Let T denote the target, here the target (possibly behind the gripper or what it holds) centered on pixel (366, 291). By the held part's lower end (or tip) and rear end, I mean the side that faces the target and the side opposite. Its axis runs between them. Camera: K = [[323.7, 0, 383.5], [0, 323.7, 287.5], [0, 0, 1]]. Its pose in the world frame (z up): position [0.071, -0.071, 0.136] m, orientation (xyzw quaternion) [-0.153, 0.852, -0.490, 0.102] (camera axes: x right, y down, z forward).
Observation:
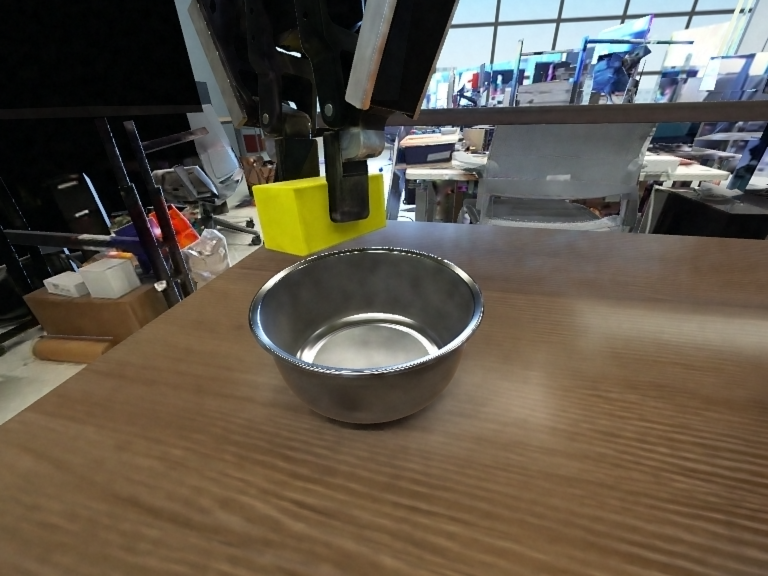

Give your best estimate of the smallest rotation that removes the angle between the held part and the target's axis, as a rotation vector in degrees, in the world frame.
[-6, -4, 0]

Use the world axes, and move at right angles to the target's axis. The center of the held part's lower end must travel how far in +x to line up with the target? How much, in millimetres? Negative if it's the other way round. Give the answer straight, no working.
-21.7

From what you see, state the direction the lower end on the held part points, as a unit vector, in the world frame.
[-0.07, 0.10, -0.99]

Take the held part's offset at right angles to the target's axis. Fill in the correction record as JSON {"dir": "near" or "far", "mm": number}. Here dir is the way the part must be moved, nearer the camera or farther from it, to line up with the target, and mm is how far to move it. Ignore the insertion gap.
{"dir": "near", "mm": 15.5}

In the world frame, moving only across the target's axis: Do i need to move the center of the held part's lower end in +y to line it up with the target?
yes

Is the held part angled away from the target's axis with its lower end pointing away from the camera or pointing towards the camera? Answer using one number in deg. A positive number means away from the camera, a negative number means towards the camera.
-7.1

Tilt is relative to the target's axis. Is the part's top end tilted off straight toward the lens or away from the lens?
Away from the lens, 7.1 degrees.

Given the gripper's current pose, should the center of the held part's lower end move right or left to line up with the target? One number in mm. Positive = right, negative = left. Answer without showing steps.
16.3

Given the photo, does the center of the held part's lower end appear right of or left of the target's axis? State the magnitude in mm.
16.3 mm left

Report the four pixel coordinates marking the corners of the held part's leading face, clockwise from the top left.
[264, 248], [349, 223], [387, 228], [304, 257]

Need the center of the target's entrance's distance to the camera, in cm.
17.0 cm

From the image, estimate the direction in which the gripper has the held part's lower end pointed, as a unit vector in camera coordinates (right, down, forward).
[0.06, 0.92, 0.39]

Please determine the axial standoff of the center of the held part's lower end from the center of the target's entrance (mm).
25.3

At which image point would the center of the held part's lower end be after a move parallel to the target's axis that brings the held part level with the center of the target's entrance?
[335, 280]
